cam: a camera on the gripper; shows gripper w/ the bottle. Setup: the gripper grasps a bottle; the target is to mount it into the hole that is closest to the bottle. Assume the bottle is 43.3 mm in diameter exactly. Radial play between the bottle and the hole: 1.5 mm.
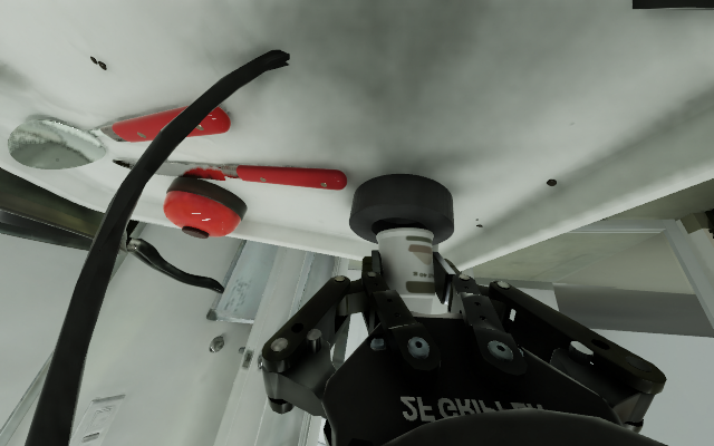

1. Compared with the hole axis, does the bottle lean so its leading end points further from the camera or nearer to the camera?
Nearer
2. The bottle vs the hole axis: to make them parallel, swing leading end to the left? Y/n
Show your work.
Leading end at x=404, y=235
50 mm back along its center line: x=406, y=303
If it were straight, that would be at x=400, y=302
The difference has a component of 7.3 px to the right
At about 1.48 px/mm, that's 7.3 / 1.48 = 4.9 mm
Its rear end leans asin(4.9 / 50) = 6° that way, so its leading end points to the left
So: No
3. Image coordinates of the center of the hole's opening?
x=398, y=230
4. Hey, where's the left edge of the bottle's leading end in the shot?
x=376, y=235
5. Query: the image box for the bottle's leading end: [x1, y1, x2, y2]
[376, 227, 433, 241]
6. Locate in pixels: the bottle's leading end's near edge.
x=405, y=227
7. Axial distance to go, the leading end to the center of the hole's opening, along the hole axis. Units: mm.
6.3 mm
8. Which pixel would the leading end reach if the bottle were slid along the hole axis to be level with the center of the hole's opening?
x=404, y=228
